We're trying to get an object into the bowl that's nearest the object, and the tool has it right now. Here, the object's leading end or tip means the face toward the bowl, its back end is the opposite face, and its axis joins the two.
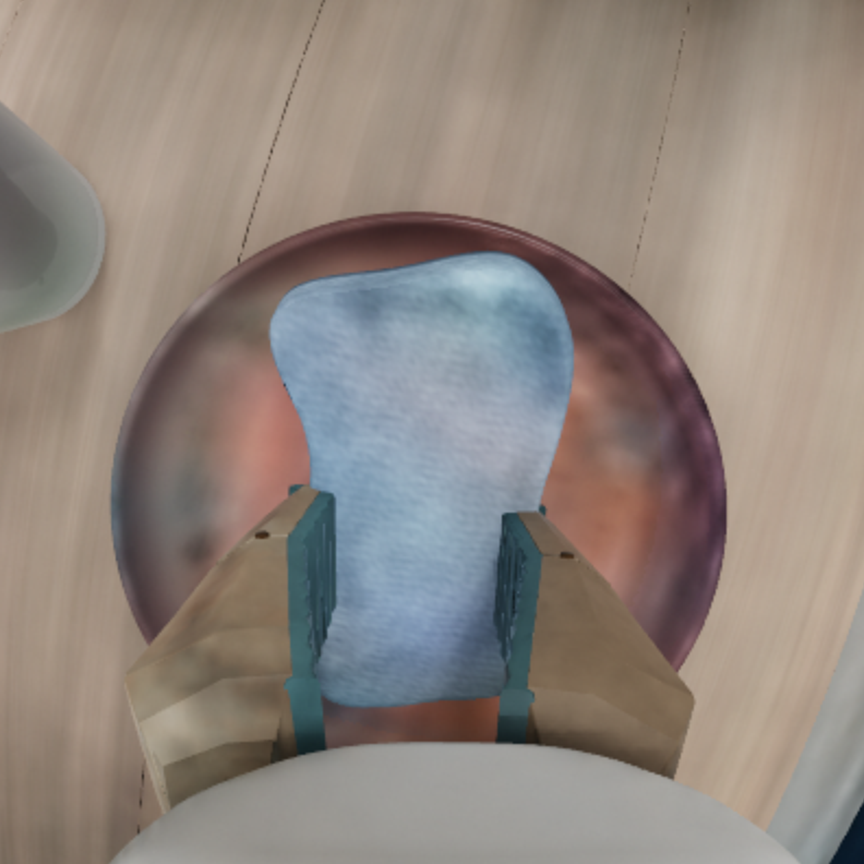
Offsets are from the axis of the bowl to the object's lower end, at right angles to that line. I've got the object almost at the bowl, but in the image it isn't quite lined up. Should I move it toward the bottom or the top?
bottom
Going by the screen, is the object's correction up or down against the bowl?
The correction is down on the screen.
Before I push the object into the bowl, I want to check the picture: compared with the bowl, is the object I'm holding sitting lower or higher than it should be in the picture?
higher
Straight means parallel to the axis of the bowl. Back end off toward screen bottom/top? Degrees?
Toward screen bottom, 12°
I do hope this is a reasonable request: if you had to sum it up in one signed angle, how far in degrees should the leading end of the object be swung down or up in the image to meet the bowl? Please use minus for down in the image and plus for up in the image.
-12°
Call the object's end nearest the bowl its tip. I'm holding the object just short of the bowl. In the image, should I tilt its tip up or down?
Down
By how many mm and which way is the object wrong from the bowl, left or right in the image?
3 mm right
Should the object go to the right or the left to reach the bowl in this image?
The left
